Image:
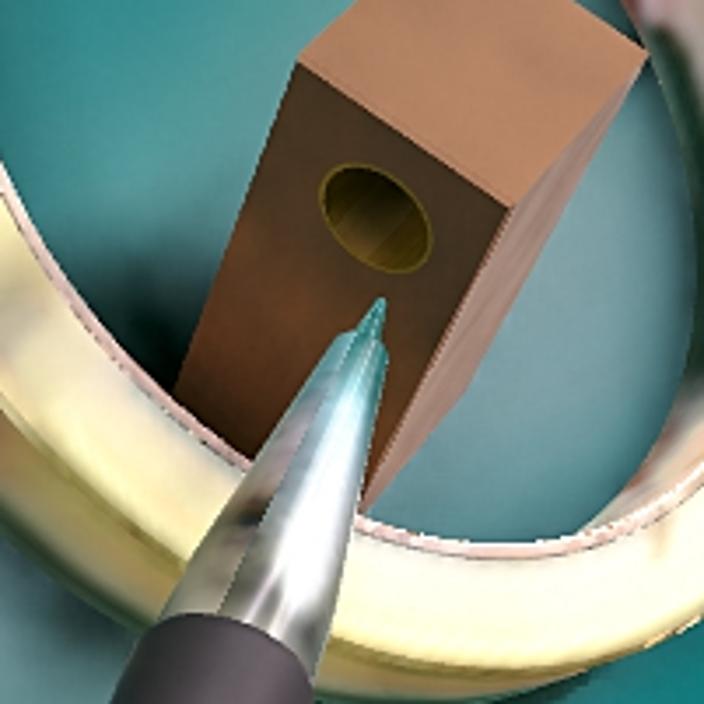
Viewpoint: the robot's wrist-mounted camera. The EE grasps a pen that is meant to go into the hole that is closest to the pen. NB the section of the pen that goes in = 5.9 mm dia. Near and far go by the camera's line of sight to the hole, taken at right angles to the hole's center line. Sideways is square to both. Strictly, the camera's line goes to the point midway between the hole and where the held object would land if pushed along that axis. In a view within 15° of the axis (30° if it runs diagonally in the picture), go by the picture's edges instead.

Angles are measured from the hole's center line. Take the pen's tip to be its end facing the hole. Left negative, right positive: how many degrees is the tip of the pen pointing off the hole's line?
-15°
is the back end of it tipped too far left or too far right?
right
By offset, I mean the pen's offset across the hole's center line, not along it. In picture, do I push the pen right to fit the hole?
No
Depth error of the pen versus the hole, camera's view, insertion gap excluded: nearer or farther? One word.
nearer
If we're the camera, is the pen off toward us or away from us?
toward us
